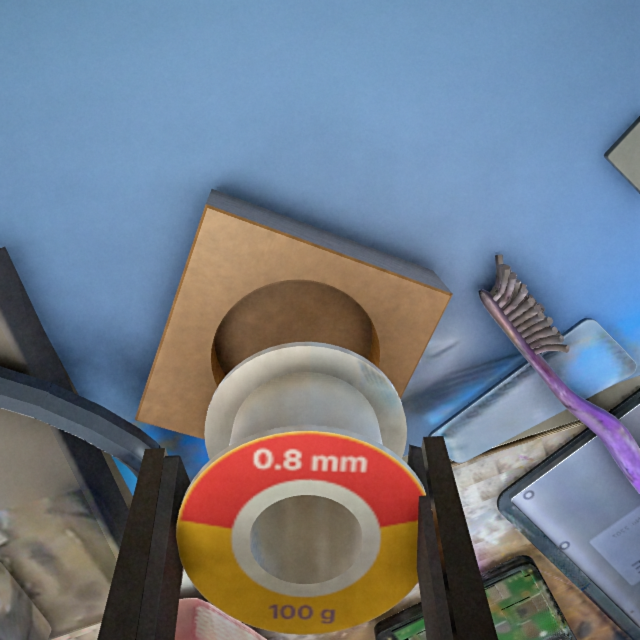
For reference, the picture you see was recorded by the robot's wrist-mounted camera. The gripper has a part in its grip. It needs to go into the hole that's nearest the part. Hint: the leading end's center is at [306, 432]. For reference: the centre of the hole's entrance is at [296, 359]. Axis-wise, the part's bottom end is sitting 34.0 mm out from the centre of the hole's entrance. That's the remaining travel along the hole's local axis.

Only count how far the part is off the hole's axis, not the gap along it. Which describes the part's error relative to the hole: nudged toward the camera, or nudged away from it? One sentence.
It's nudged away from the camera.

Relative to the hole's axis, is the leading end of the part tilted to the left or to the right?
right

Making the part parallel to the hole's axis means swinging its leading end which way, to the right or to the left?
left

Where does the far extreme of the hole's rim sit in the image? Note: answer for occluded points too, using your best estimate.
[305, 431]

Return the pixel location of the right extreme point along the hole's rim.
[379, 349]

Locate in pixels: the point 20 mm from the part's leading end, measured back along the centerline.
[306, 482]

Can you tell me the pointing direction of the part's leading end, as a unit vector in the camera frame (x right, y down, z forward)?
[-0.02, -0.38, 0.92]

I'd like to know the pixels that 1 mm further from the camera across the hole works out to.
3.0

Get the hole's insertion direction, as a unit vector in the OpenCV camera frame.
[-0.09, -0.38, 0.92]

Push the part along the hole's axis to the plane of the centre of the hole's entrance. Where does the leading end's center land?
[298, 370]
